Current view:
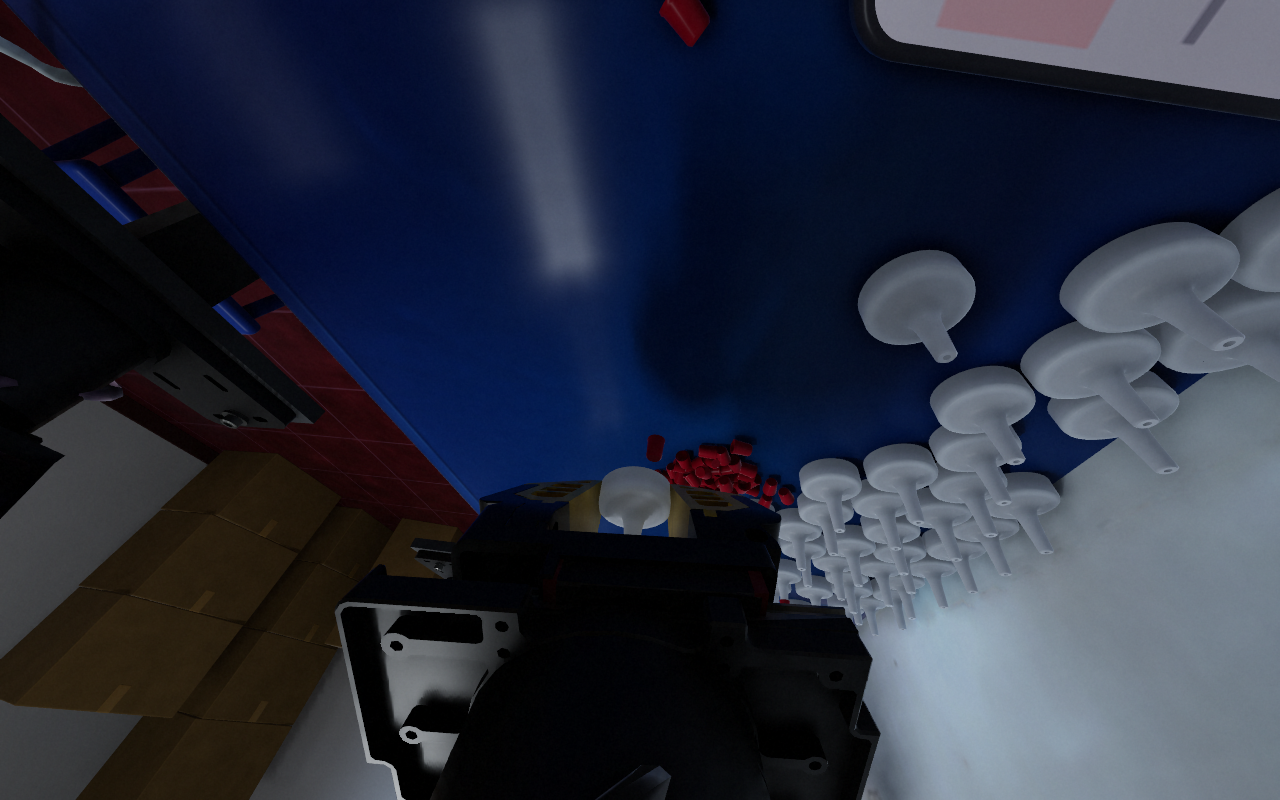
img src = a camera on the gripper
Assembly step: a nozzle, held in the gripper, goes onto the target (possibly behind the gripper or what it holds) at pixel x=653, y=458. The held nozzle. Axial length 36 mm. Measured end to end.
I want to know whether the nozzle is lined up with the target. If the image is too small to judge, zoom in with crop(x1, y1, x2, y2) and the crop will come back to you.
crop(590, 420, 710, 540)
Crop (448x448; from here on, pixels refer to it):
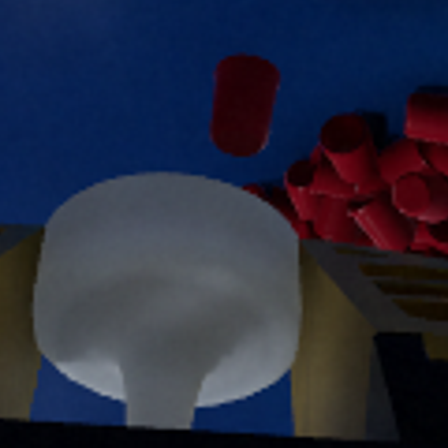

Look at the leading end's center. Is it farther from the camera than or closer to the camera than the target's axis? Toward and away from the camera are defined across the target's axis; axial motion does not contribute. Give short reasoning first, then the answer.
Leading end at (172, 257), target at (237, 143)
Gap along the axis ≈ 11.5 mm
Pushed straight on, it lands at (186, 177)
Its miss has a component of 41.6 px farther from the camera
Scale that way ≈ 4.35 px/mm
Offset = 41.6 / 4.35 = 9.6 mm
So: Farther

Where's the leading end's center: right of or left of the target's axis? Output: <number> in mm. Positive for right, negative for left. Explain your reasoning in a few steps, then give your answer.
Leading end at (172, 257), target at (237, 143)
Gap along the axis ≈ 11.5 mm
Pushed straight on, it lands at (186, 177)
Its miss has a component of 44.2 px left
Scale that way ≈ 8.05 px/mm
Offset = 44.2 / 8.05 = 5.5 mm
So: -5.5

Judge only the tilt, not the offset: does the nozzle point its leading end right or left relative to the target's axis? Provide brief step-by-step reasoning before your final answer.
Leading end at (172, 257)
20 mm back along its center line: (160, 407)
If it were straight, that would be at (143, 417)
The difference has a component of 15.3 px right
At about 9.0 px/mm, that's 15.3 / 9.0 = 1.7 mm
Its tail end leans asin(1.7 / 20) = 5° that way, so its leading end points left
So: Left

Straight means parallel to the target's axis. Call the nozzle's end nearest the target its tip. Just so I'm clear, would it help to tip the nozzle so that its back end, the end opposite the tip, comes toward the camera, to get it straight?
No

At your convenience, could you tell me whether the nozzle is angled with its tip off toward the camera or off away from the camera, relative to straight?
Away

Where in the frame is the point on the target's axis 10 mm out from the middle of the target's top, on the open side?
(226, 215)

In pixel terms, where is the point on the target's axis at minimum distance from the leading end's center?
(224, 226)
